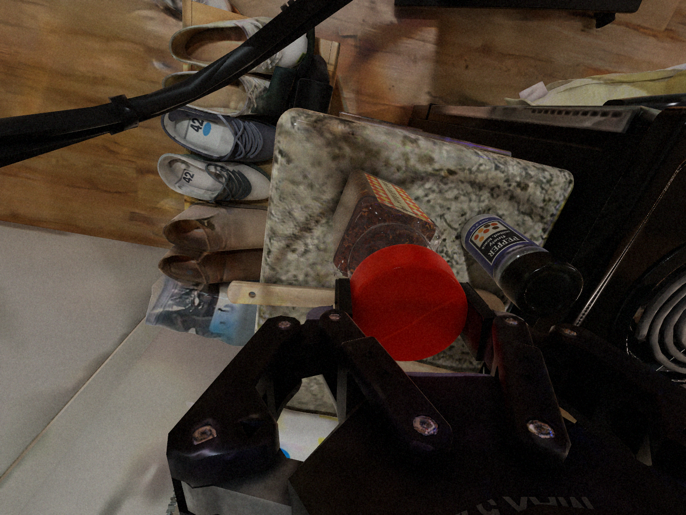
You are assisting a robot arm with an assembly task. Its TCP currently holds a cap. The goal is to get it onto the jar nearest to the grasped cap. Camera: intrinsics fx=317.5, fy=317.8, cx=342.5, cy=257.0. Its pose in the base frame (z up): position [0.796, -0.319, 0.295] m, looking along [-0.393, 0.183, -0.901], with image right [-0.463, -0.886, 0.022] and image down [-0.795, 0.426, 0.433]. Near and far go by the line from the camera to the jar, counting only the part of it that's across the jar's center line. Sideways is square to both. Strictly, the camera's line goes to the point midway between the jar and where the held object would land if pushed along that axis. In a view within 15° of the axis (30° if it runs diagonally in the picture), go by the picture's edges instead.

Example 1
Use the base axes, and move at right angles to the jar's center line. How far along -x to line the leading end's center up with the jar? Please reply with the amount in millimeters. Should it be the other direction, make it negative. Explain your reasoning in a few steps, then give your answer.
Move right ≈ 0.0 mm, along [-0.12, -0.99, 0.00]
Move farther from the camera ≈ -2.3 mm, along [-0.99, 0.12, 0.00]
x: 0.0 × -0.12 + -2.3 × -0.99 = 2.3 mm
Answer: -2.3
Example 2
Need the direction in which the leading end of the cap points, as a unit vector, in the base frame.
[-0.02, -0.03, -1.00]
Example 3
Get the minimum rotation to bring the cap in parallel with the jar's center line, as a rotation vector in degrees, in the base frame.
[2, -1, 0]
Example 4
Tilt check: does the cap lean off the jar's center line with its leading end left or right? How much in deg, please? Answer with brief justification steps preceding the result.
Leading end at (400, 292)
20 mm back along its center line: (407, 315)
If it were straight, that would be at (408, 315)
The difference has a component of 1.4 px left
At about 2.16 px/mm, that's 1.4 / 2.16 = 0.6 mm
Its back end leans asin(0.6 / 20) = 2° that way, so its leading end points right
Answer: 2° right
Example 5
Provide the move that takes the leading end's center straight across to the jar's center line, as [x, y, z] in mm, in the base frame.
[2.3, -0.2, 0.0]
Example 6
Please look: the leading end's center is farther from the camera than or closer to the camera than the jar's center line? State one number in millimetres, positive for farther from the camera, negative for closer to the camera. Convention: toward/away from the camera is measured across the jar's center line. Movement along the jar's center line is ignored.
2.3
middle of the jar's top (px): (396, 281)
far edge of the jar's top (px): (409, 316)
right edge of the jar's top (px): (442, 266)
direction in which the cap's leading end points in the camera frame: [0.01, -0.43, 0.90]
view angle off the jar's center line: 32°
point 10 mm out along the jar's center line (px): (400, 290)
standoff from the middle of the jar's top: 8.4 mm
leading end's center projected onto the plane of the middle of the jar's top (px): (397, 284)
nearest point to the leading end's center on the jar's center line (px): (399, 289)
